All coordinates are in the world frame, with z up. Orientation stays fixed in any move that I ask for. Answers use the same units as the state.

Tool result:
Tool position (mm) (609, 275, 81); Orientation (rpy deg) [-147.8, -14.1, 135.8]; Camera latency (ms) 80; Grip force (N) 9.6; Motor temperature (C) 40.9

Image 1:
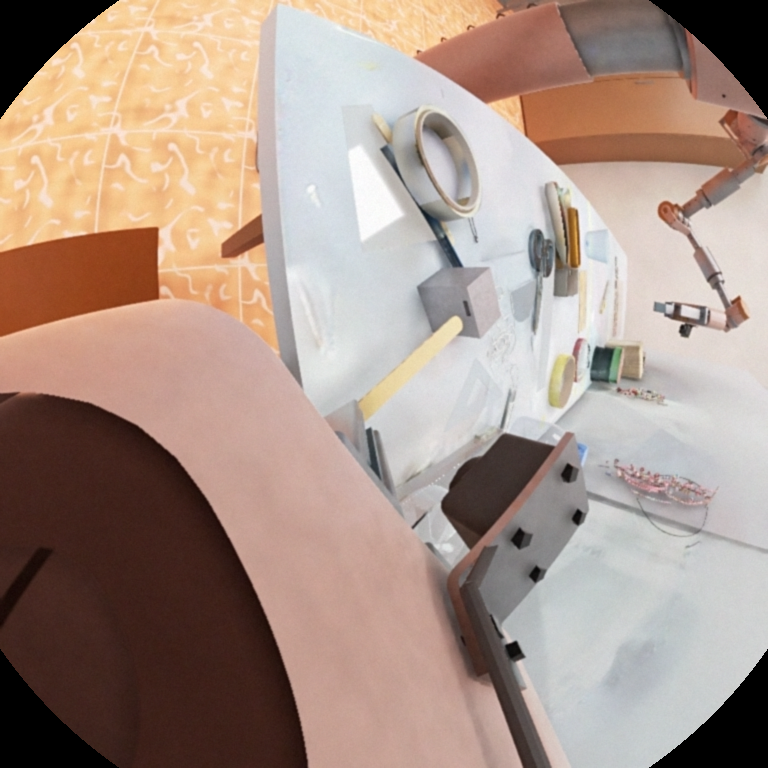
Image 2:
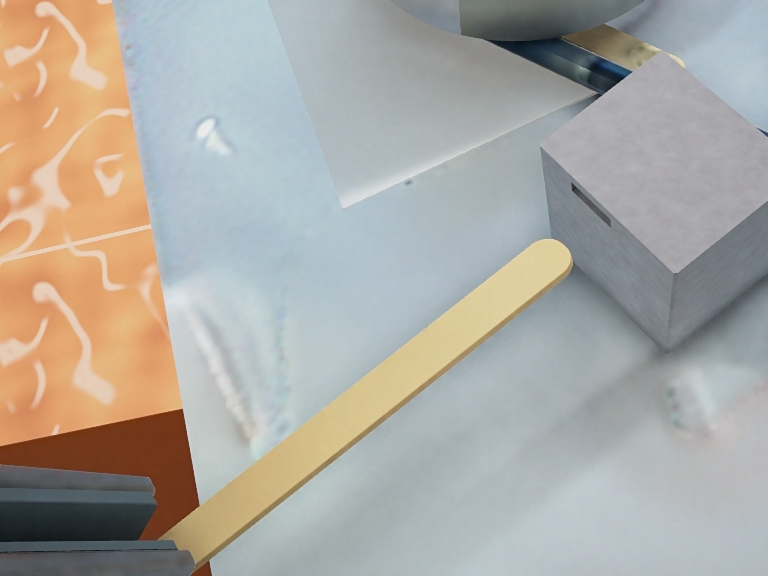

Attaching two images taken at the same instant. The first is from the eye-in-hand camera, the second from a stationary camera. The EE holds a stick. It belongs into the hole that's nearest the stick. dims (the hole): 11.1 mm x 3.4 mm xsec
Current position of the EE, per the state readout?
(609, 275, 81)
